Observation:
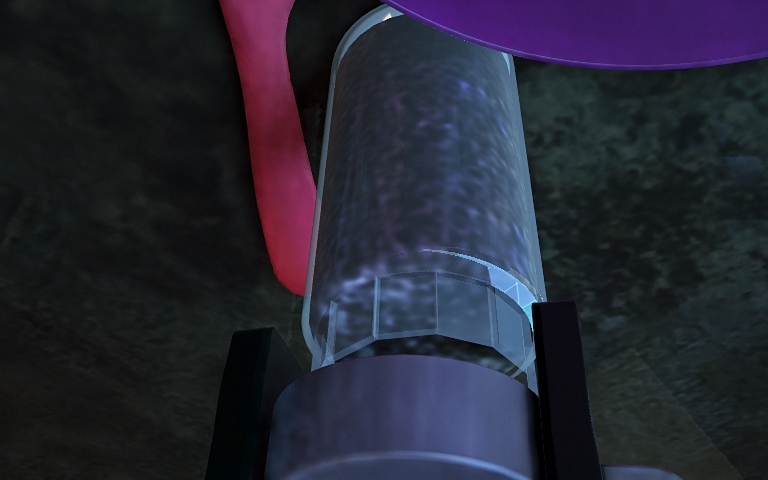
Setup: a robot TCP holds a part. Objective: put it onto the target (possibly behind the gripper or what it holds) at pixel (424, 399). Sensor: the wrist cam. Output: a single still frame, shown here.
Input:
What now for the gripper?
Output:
Swing the part's tail end 5.0 degrees toward the viewer, pivoting on its leading end. Shift the part 2.3 mm to the right. Then guide it straight on.
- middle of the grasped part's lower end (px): (410, 424)
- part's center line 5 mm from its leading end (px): (409, 454)
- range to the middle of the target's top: 13.7 cm
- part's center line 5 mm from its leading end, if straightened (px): (410, 452)
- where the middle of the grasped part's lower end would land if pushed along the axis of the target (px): (410, 397)
